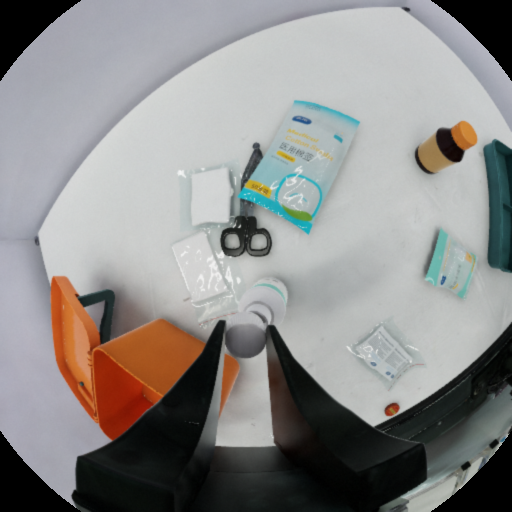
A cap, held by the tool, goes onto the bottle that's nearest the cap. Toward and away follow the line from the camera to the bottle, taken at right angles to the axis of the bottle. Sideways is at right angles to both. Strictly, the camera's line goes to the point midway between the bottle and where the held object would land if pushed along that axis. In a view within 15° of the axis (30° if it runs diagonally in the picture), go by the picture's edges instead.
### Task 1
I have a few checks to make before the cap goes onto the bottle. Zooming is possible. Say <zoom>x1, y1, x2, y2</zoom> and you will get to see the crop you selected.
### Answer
<zoom>200, 260, 300, 360</zoom>
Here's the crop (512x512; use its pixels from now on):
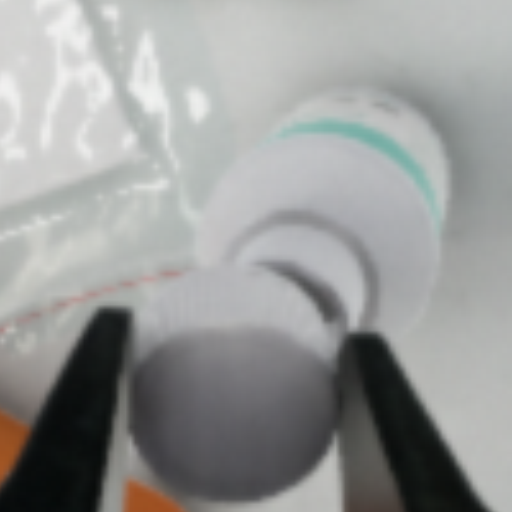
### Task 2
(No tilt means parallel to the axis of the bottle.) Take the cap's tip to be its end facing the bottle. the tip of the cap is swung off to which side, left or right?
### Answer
left
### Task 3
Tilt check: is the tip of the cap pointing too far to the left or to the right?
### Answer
left
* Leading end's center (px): (230, 354)
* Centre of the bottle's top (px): (277, 328)
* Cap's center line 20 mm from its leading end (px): (233, 417)
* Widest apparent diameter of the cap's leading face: 197 px
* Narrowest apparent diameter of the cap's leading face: 176 px
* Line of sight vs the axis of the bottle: 24.6°
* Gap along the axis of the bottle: 14.9 mm
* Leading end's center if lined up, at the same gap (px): (257, 366)
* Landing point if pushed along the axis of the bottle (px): (252, 317)
